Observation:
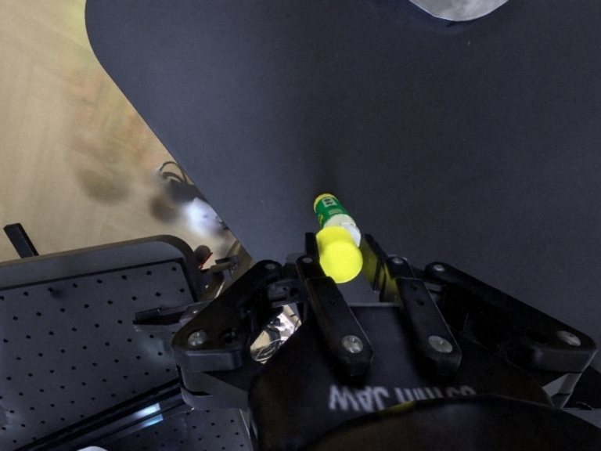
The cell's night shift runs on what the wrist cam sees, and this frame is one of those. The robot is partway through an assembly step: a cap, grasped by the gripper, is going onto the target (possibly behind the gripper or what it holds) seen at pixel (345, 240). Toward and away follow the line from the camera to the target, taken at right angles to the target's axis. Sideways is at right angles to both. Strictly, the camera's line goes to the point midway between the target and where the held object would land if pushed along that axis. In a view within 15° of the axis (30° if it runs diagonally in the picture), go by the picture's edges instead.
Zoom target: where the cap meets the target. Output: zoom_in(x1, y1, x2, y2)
zoom_in(270, 160, 390, 280)
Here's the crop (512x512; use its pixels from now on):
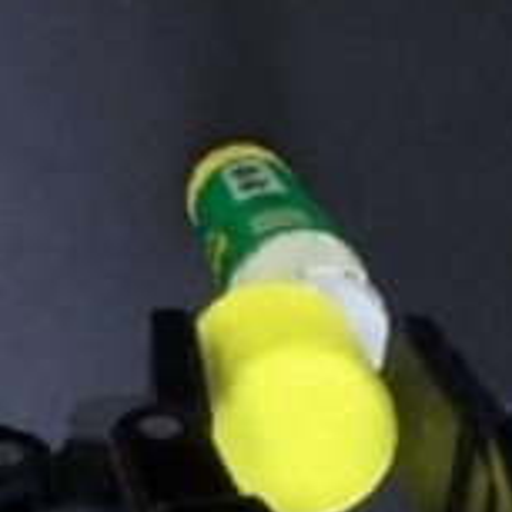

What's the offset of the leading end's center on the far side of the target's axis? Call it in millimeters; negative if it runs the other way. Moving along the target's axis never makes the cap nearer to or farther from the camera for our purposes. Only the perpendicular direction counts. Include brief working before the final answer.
Leading end at [270, 361], target at [324, 343]
Gap along the axis ≈ 10.0 mm
Pushed straight on, it lands at [261, 340]
Its miss has a component of 30.7 px toward the camera
Scale that way ≈ 4.84 px/mm
Offset = 30.7 / 4.84 = 6.3 mm
Answer: -6.3

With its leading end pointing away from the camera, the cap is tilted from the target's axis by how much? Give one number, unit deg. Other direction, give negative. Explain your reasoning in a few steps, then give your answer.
Leading end at [270, 361]
20 mm back along its center line: [289, 414]
If it were straight, that would be at [291, 413]
The difference has a component of 0.0 px away from the camera
At about 5.56 px/mm, that's 0.0 / 5.56 = 0.0 mm
Its back end leans asin(0.0 / 20) = 0° that way
Answer: 0
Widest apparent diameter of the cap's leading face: 175 px
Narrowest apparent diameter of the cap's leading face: 156 px
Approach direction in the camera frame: [-0.04, -0.33, 0.94]
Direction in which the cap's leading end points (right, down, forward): [-0.03, -0.34, 0.94]
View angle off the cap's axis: 26°
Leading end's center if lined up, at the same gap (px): [337, 365]
